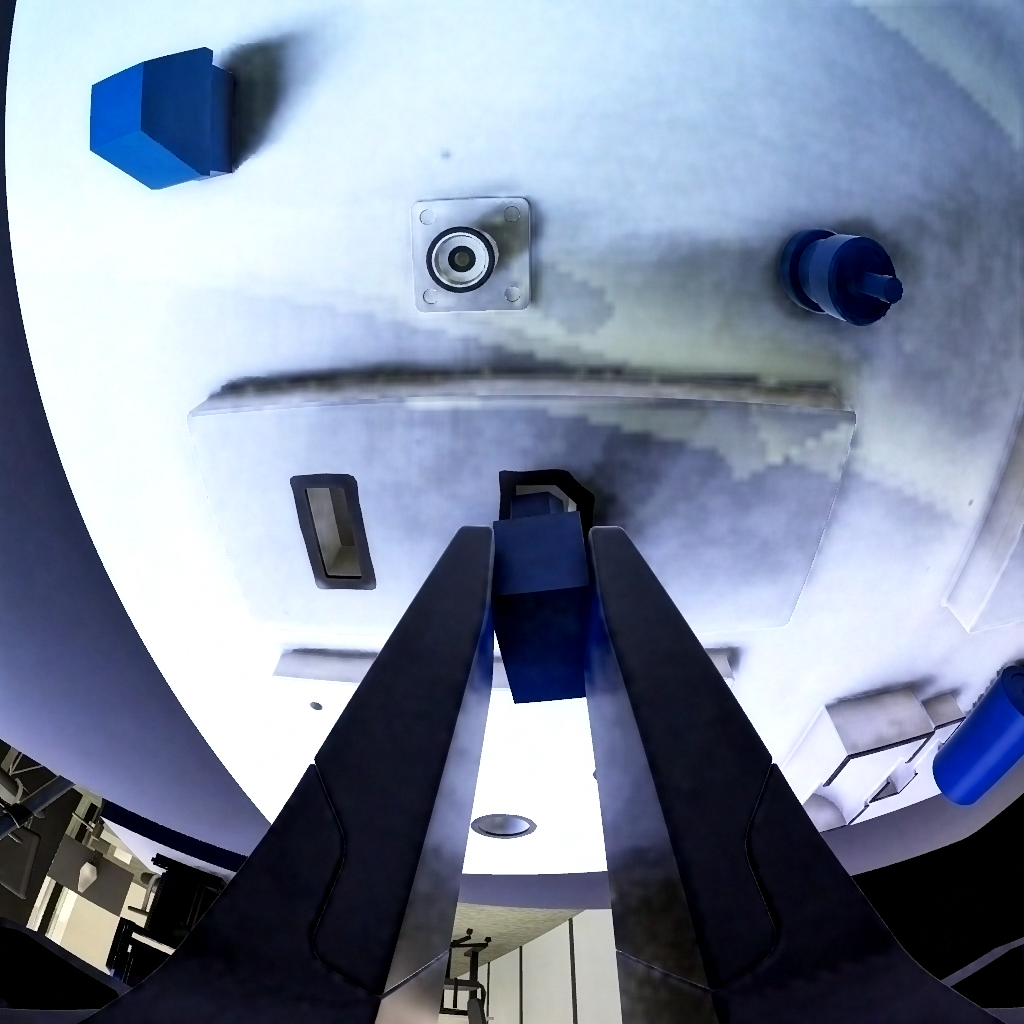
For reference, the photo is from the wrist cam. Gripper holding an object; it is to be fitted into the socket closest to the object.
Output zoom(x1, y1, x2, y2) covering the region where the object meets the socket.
zoom(370, 380, 670, 680)
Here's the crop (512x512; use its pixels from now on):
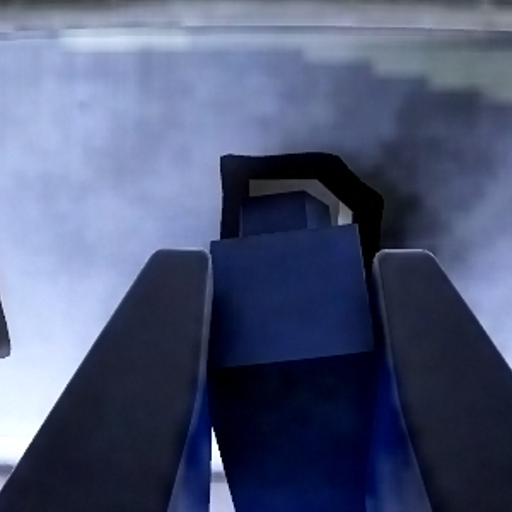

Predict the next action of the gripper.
It's lined up and straight, so slide it straight in.
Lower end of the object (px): (295, 264)
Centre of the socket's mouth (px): (299, 262)
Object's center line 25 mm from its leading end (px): (303, 455)
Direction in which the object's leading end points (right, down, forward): [0.02, -0.54, 0.84]
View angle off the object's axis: 35.3°

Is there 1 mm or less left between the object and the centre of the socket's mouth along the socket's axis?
Yes
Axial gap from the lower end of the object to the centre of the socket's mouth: 0.7 mm
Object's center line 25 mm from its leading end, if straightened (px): (309, 449)
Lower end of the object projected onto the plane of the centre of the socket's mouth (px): (294, 260)
